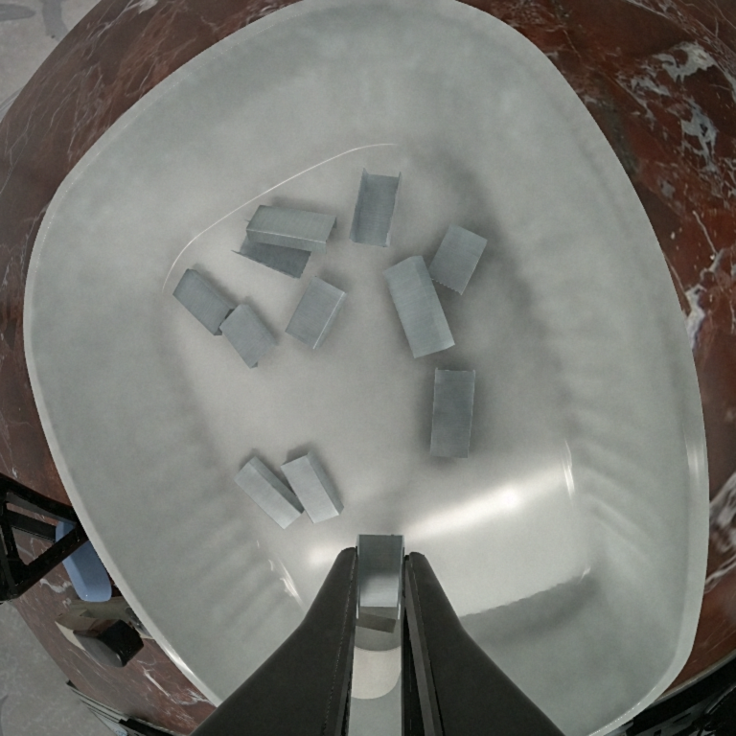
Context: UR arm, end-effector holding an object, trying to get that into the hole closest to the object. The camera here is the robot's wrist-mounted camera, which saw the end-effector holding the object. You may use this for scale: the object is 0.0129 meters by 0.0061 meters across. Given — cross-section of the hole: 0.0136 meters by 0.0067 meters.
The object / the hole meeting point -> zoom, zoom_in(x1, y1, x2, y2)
zoom_in(300, 520, 440, 660)
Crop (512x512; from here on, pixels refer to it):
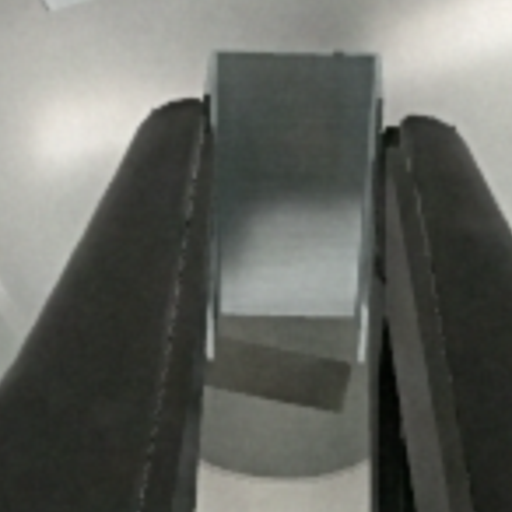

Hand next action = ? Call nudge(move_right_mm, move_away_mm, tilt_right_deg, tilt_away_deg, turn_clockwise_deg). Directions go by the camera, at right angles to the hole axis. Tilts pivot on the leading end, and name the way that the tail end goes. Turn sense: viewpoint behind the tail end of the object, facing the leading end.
nudge(-0.5, 2.0, 6, 1, 9)

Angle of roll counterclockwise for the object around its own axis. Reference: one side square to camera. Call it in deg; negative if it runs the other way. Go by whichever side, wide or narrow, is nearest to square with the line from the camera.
-0.2

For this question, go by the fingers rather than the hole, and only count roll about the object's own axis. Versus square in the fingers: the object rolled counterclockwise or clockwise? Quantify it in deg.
Clockwise, 1.2 degrees
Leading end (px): (286, 336)
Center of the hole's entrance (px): (273, 373)
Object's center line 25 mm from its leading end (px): (293, 118)
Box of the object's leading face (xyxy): [207, 309, 363, 362]
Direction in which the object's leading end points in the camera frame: [-0.01, 0.99, 0.15]
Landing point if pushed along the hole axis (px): (275, 389)
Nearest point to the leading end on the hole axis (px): (283, 319)
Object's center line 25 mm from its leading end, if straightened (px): (329, 118)
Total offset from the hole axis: 2 mm
